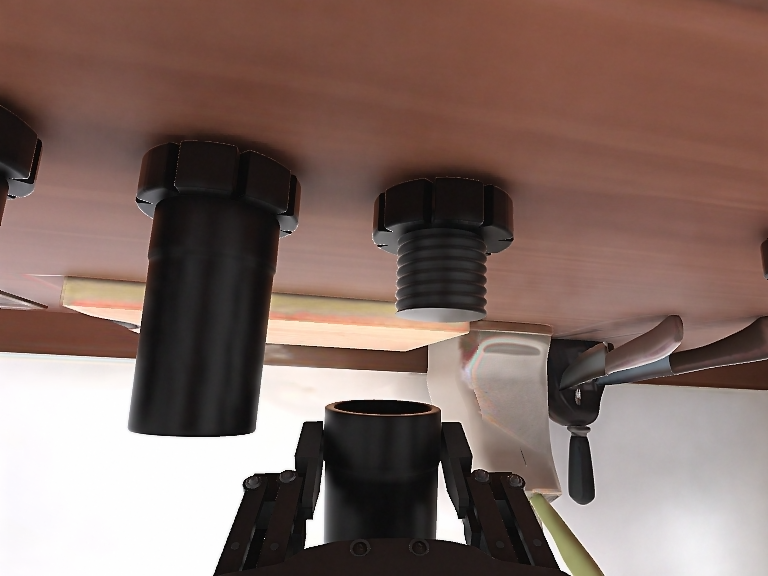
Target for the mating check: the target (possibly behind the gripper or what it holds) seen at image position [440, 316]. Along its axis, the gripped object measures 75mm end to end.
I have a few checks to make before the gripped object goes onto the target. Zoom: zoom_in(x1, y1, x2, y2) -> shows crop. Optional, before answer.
zoom_in(190, 196, 570, 576)
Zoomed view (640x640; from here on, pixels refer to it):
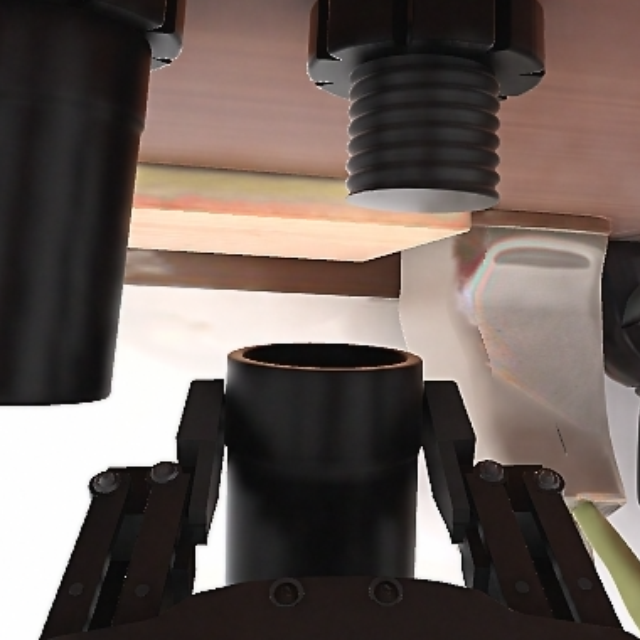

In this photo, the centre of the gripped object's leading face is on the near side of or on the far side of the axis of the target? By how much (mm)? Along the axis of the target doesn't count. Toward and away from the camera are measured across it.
Hard to tell from this view: probably between 5.0 mm to the near side and 5.0 mm to the far side. A closer look or another angle would help.

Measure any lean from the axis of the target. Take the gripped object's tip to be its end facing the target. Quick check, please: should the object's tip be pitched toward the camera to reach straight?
No

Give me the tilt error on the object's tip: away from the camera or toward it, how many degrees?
Toward the camera, 6°

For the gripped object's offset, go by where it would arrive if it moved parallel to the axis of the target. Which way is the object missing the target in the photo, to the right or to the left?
It's missing it to the left.
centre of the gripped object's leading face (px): [325, 354]
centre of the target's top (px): [421, 202]
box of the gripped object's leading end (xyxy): [227, 342, 422, 370]
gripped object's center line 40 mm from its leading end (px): [320, 543]
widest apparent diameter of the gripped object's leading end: 196 px
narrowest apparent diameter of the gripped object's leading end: 29 px
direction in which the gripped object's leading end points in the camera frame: [0.02, -0.99, 0.10]
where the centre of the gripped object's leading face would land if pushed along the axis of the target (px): [331, 198]
